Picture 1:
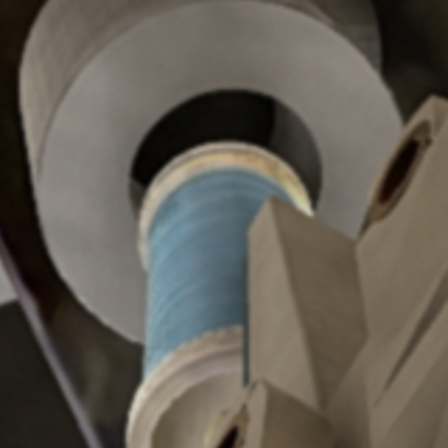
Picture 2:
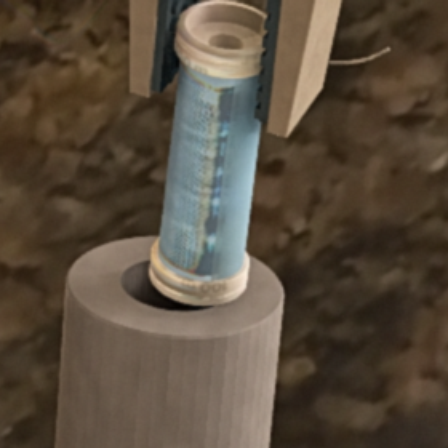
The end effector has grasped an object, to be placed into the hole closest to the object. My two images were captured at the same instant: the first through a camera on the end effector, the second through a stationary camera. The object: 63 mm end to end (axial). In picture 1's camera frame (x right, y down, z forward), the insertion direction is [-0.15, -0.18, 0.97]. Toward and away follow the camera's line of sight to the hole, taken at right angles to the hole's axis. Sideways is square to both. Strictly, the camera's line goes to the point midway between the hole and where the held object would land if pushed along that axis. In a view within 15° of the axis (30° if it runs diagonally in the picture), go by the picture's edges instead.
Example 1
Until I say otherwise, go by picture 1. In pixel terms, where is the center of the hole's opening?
(226, 181)

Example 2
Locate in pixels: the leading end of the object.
(225, 221)

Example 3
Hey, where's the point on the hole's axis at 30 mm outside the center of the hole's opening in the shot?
(274, 270)

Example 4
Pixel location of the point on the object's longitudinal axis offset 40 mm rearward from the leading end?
(237, 361)

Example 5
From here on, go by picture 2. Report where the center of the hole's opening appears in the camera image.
(175, 284)

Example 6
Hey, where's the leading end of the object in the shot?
(197, 278)

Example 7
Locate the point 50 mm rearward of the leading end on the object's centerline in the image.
(222, 73)

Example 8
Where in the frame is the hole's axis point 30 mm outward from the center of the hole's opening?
(186, 153)

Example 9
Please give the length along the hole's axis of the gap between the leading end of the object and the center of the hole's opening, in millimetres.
1 mm

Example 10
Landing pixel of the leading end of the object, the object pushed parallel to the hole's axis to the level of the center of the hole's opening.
(196, 285)

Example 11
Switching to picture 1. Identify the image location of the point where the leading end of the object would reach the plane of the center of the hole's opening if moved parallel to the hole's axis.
(223, 217)

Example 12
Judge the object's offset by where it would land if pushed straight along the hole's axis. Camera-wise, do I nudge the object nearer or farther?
nearer

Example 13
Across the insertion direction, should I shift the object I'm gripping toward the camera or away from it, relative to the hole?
I should shift it toward the camera.

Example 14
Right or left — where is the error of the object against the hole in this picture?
Left

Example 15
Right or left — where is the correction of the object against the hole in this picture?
Right

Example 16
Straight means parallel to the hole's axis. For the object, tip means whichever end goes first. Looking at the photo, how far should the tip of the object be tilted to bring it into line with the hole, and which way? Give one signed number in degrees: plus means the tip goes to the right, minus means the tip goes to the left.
-7.0°

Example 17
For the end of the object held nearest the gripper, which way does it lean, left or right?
left
